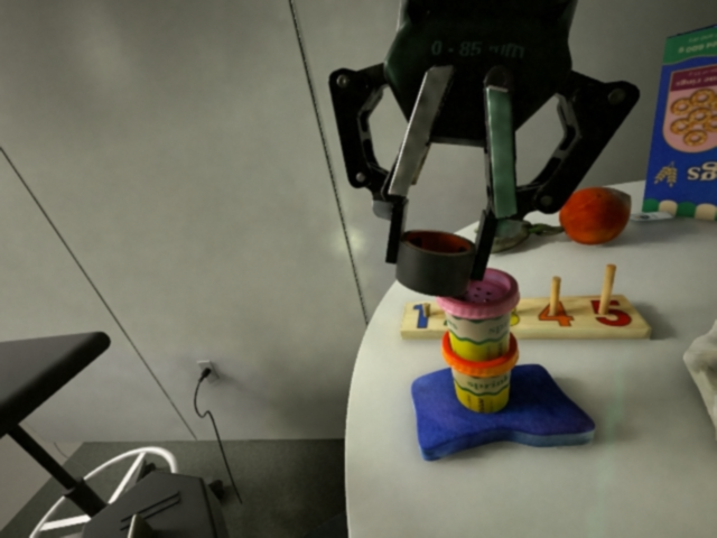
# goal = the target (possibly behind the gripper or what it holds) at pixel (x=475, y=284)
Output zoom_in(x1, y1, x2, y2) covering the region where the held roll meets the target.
zoom_in(300, 110, 570, 380)
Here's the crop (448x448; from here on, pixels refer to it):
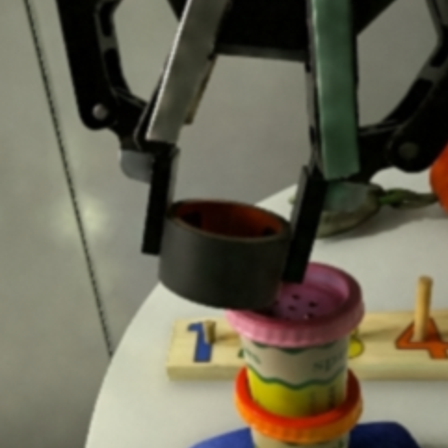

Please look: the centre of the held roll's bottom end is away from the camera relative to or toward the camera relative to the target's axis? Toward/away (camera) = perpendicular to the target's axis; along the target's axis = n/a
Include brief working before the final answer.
Lower end at [216, 280], target at [291, 289]
Gap along the axis ≈ 10.4 mm
Pushed straight on, it lands at [219, 303]
Its miss has a component of 10.0 px toward the camera
Scale that way ≈ 1.37 px/mm
Offset = 10.0 / 1.37 = 7.3 mm
Answer: Toward

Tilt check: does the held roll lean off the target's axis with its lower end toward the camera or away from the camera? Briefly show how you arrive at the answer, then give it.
Lower end at [216, 280]
20 mm back along its center line: [225, 232]
If it were straight, that would be at [211, 233]
The difference has a component of 2.0 px away from the camera
At about 1.17 px/mm, that's 2.0 / 1.17 = 1.7 mm
Its top leans asin(1.7 / 20) = 5° that way, so its lower end points toward the camera
Answer: Toward

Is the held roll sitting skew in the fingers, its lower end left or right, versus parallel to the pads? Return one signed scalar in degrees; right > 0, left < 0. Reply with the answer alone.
0

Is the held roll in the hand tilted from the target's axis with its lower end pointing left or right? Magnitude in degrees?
Left, 15 degrees

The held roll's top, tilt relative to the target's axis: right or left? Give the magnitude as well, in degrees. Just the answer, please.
Right, 15 degrees
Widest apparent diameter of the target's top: 136 px
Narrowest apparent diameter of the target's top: 66 px
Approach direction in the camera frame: [0.21, 0.87, 0.44]
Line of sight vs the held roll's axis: 65 degrees
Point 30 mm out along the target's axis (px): [287, 218]
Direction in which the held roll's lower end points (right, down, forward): [-0.07, 0.90, 0.42]
